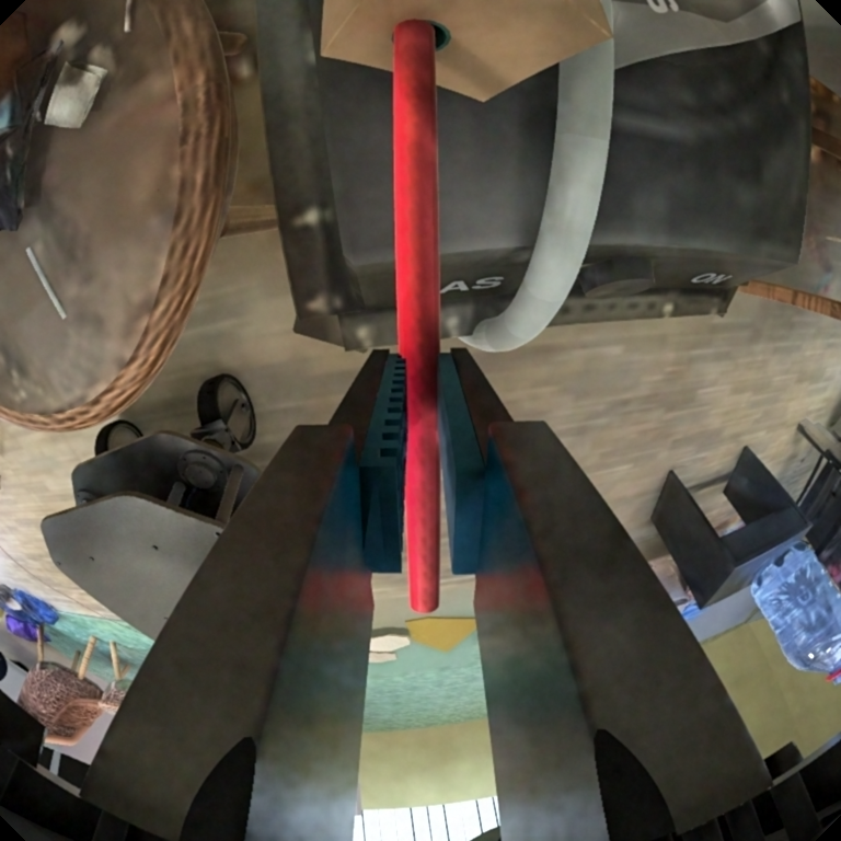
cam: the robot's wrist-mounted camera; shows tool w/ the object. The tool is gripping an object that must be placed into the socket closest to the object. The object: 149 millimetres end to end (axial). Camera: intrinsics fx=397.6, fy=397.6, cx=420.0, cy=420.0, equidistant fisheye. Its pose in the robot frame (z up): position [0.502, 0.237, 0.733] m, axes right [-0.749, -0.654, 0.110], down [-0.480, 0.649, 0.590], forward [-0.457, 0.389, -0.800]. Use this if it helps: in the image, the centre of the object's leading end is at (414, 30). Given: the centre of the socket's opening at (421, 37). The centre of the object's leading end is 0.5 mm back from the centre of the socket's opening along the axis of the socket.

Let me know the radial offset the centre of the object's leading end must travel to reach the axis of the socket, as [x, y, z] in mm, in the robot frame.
[-2.5, -0.3, -3.1]

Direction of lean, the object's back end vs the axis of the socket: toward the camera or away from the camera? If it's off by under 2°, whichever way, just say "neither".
neither

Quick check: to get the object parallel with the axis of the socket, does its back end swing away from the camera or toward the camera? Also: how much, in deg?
toward, 1.1°

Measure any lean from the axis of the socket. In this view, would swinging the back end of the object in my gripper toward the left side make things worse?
Yes

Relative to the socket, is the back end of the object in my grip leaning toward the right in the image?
No

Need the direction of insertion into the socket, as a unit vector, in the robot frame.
[0.61, -0.68, -0.41]

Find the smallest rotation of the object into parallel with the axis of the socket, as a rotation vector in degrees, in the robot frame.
[2, 0, 2]

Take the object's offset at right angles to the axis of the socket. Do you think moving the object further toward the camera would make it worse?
Yes

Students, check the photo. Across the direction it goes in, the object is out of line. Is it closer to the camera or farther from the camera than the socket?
Closer

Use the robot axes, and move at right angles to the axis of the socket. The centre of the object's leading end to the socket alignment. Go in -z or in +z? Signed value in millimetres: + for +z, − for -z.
-3.1

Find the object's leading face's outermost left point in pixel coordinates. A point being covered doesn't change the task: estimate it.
(393, 32)

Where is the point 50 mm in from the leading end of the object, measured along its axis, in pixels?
(417, 201)

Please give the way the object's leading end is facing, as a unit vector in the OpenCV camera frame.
[-0.02, -0.97, -0.24]

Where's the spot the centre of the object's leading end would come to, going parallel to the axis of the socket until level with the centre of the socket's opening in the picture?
(414, 29)
